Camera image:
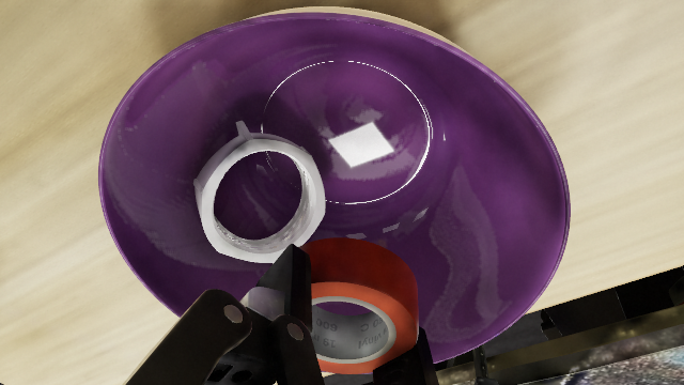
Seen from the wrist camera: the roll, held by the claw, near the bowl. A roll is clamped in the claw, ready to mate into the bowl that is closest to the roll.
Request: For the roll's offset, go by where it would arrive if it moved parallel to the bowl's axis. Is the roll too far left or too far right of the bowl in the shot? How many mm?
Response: Right, 8.7 mm
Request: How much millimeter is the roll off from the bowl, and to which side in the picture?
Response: 8.7 mm to the right
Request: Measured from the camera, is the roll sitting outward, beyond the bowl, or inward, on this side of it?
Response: Outward
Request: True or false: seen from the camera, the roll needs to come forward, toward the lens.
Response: True
